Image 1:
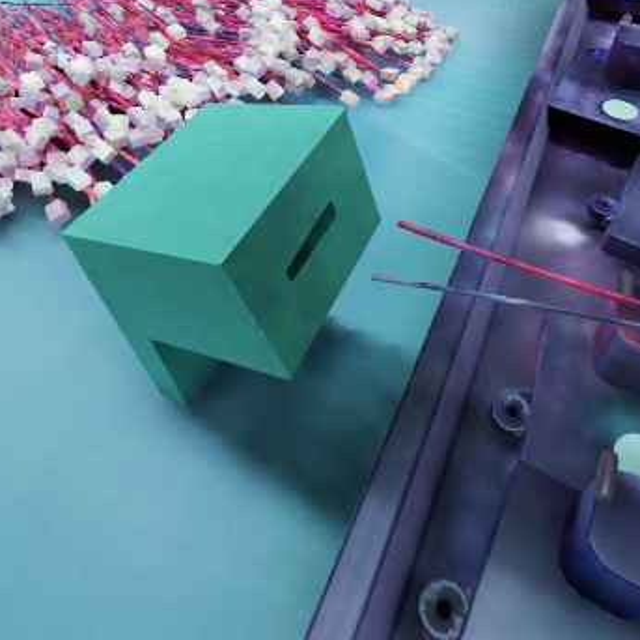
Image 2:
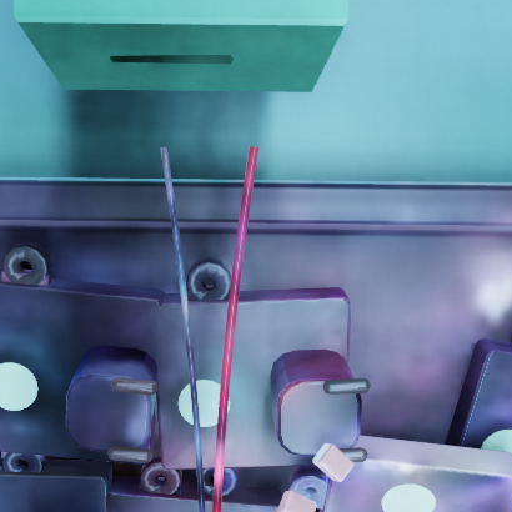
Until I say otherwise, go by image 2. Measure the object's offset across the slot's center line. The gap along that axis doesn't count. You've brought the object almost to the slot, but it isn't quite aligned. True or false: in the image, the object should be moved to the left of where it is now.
True

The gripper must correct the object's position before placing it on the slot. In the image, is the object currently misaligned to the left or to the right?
To the right

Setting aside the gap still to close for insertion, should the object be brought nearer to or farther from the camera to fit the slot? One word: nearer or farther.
nearer

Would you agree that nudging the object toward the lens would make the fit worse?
No

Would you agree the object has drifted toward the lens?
No

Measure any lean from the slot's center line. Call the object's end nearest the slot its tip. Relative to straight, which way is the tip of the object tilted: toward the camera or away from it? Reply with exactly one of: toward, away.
toward
